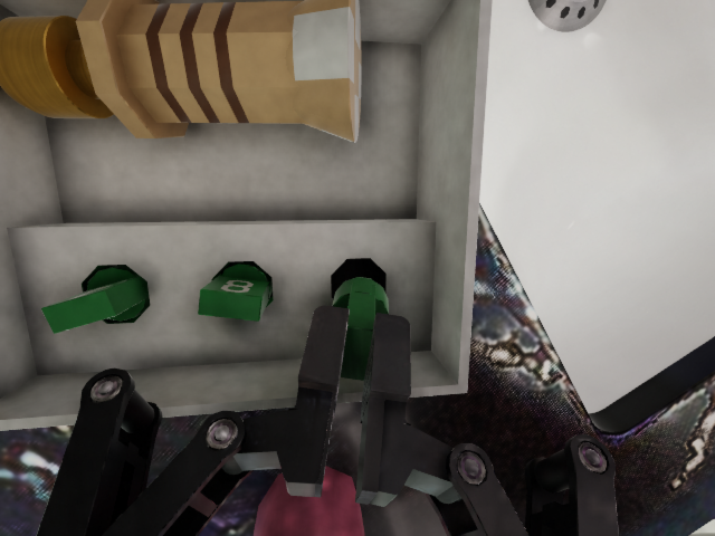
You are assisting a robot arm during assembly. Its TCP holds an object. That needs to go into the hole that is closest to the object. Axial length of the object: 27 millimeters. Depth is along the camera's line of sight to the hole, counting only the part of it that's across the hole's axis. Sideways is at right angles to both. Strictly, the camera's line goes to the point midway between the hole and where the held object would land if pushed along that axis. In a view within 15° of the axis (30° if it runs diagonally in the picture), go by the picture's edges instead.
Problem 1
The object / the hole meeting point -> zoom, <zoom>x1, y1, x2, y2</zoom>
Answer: <zoom>290, 190, 460, 360</zoom>
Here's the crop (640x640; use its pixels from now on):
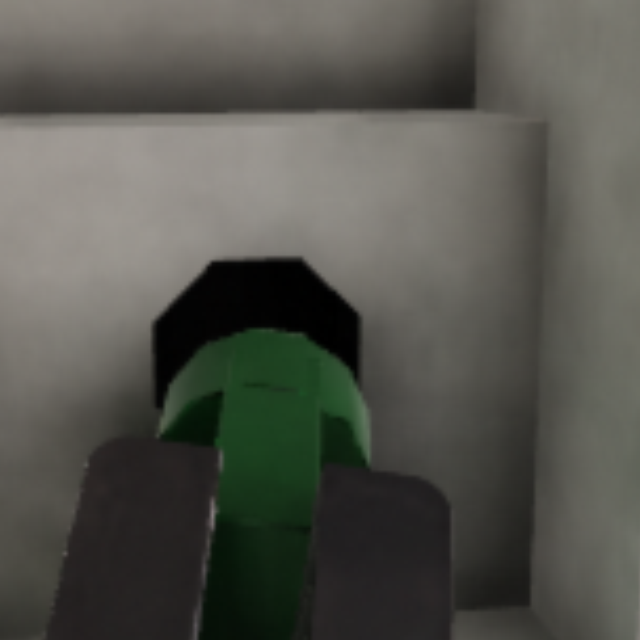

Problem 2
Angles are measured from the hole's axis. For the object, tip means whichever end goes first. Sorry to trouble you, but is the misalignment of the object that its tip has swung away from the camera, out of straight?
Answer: No

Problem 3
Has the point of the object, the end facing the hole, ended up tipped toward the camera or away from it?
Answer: Toward the camera

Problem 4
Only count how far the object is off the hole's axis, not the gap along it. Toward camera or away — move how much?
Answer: 2.4 mm toward the camera.

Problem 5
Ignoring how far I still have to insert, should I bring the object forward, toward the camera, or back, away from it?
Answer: I should bring it forward.

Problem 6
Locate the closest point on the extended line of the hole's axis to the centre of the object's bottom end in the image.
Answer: (265, 375)

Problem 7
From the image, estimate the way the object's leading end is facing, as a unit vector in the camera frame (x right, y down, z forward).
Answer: [0.06, -0.43, 0.90]

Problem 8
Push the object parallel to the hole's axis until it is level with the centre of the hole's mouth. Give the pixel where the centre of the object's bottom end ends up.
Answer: (259, 391)

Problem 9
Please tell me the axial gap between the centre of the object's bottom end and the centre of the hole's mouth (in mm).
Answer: 4.3 mm

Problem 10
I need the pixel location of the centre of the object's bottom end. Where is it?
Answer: (266, 405)

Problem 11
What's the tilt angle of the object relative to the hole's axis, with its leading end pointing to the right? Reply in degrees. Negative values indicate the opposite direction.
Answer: 16

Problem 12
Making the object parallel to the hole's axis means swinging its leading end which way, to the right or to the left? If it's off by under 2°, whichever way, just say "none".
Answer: left

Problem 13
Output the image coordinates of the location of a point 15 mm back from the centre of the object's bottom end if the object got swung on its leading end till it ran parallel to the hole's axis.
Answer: (296, 464)

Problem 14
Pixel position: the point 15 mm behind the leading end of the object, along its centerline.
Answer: (256, 512)

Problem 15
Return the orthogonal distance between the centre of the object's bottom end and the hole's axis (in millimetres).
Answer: 2.6 mm
